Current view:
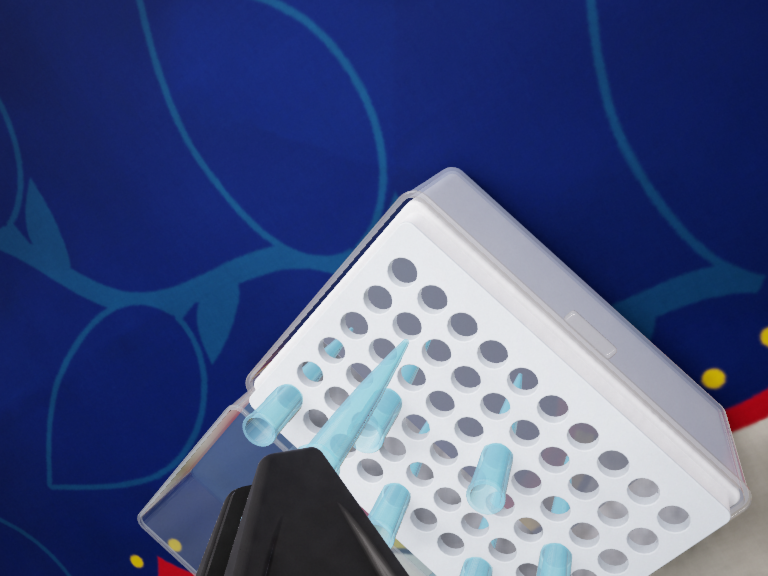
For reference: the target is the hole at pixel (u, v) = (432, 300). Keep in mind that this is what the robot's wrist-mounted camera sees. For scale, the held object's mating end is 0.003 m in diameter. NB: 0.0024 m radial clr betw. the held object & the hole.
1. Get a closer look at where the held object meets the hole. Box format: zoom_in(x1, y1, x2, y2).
zoom_in(320, 260, 480, 420)
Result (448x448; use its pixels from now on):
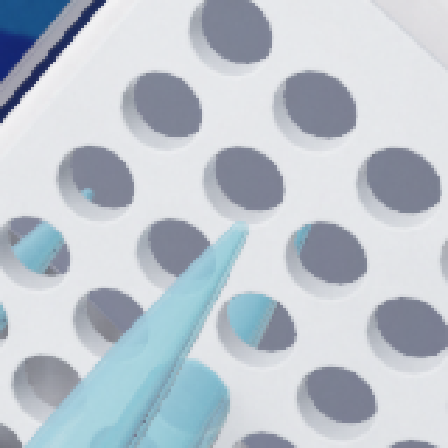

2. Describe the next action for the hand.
Tilt the held object's rear end 3° up in the image, pivoting on its leading end. Move the held object 3.8 mm up in the image. Then push it straight in.

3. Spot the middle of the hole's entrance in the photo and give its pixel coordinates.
(314, 112)

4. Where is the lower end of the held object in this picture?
(241, 228)

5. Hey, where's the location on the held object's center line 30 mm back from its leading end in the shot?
(116, 401)

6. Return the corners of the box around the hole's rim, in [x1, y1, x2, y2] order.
[273, 72, 356, 152]

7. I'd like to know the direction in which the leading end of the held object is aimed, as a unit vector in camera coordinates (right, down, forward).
[0.33, -0.36, 0.88]

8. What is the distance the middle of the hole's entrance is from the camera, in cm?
19.7 cm

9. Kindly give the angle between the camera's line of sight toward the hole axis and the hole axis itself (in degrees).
24°

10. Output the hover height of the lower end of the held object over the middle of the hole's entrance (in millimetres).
19.3 mm

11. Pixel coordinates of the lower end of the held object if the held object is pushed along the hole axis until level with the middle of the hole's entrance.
(298, 149)

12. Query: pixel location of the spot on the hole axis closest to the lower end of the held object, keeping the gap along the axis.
(259, 188)

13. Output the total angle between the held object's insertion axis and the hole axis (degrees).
3°

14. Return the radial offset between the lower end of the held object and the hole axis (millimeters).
4.1 mm
